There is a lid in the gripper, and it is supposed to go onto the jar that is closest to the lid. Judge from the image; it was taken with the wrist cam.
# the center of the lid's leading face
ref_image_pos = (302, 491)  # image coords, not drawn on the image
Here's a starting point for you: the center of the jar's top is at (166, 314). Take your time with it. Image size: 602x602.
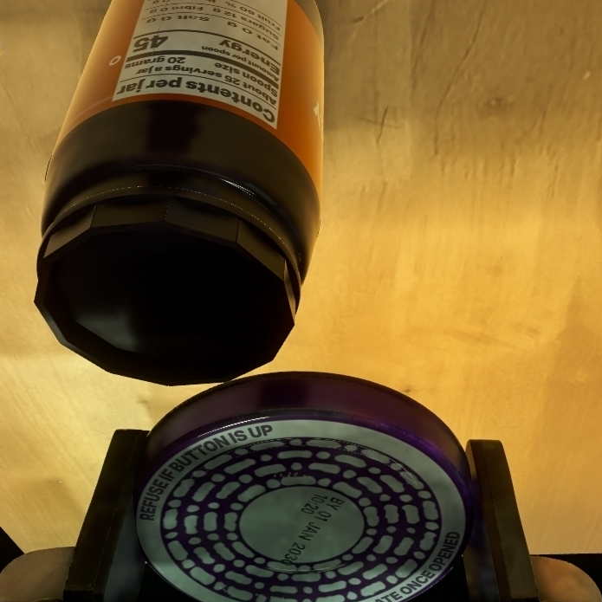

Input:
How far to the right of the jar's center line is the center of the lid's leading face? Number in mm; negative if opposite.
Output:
33
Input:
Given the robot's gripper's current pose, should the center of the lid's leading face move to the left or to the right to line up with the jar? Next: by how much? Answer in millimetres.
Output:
left, 33 mm
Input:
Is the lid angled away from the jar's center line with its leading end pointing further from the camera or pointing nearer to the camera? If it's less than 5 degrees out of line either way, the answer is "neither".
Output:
further
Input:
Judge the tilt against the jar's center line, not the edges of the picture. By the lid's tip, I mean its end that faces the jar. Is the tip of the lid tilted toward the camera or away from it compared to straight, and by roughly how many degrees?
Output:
Away from the camera, 11°
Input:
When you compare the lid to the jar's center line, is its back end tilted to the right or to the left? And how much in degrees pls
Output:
left, 1 degree
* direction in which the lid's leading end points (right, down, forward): [-0.01, -0.59, 0.81]
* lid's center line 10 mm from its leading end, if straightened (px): (301, 539)
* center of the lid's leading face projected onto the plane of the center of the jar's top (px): (307, 327)
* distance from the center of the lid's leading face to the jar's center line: 33 mm
